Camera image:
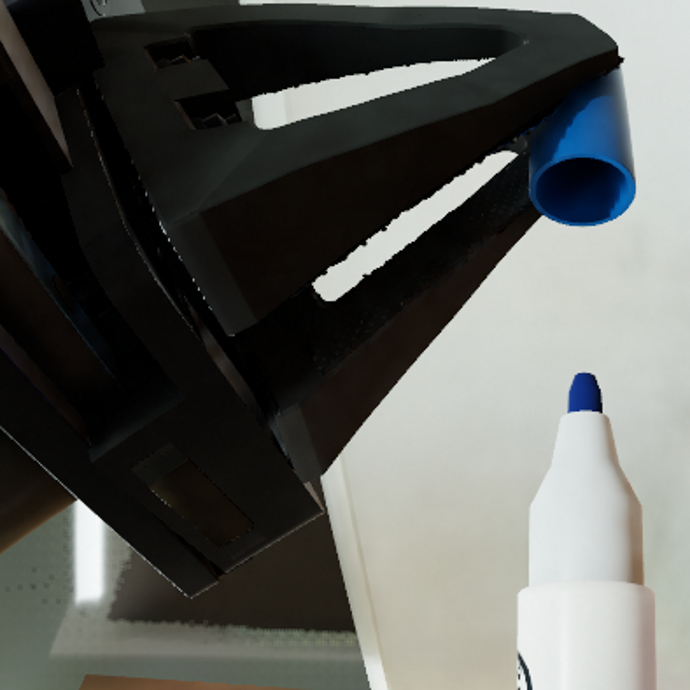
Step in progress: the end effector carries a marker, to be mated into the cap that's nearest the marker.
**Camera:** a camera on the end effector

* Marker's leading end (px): [584, 371]
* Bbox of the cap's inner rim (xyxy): [535, 157, 629, 223]
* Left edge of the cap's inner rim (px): [535, 192]
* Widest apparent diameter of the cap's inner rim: 94 px
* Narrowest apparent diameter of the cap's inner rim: 65 px
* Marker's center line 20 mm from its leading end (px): [585, 528]
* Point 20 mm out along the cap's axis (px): [585, 286]
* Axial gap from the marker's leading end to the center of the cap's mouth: 35.8 mm
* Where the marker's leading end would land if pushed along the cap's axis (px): [580, 183]

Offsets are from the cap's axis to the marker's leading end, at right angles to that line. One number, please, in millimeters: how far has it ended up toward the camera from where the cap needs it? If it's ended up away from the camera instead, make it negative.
+1.6 mm

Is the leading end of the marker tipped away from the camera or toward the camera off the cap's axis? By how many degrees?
11 degrees toward

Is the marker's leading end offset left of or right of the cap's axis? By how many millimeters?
0.3 mm left
